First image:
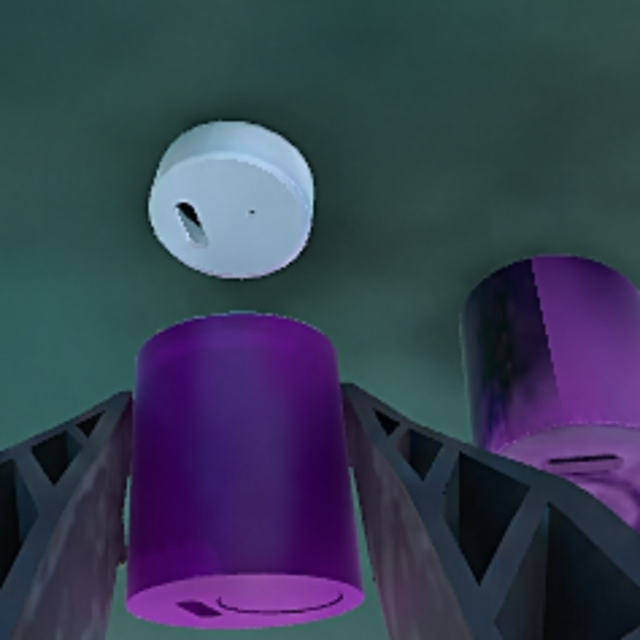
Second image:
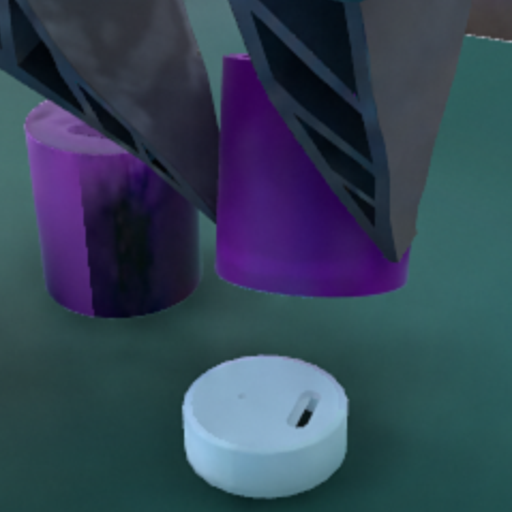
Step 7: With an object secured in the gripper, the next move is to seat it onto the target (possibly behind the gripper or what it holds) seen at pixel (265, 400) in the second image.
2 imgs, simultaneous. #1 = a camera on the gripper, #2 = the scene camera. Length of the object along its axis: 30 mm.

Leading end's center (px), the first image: (236, 360)
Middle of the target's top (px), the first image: (228, 219)
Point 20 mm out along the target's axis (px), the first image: (205, 324)
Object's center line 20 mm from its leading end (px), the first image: (241, 513)
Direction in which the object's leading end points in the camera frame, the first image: [-0.03, -0.77, 0.64]
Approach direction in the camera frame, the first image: [0.14, -0.55, 0.82]
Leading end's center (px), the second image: (311, 275)
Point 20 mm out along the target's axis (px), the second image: (264, 278)
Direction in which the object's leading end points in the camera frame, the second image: [-0.05, 0.96, 0.26]
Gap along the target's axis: 12.6 mm
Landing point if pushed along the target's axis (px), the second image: (310, 348)
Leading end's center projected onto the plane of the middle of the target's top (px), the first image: (247, 295)

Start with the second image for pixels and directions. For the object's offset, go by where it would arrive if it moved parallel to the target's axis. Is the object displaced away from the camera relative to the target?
Yes

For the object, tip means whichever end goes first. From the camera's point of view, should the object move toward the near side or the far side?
Toward the near side.

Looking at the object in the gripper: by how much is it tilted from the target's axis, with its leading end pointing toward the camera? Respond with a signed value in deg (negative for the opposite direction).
+19

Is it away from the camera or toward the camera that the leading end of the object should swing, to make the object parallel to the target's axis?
Away

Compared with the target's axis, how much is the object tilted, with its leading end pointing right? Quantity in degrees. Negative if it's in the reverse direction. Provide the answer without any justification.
-3

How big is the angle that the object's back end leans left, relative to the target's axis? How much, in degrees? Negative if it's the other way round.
-3

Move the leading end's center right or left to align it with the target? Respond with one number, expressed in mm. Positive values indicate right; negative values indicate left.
-6.4

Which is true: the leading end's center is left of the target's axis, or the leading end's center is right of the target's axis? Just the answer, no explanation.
Right

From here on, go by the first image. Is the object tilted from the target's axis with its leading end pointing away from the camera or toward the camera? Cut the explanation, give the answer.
Toward

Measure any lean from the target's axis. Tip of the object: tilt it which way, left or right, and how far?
11° to the right
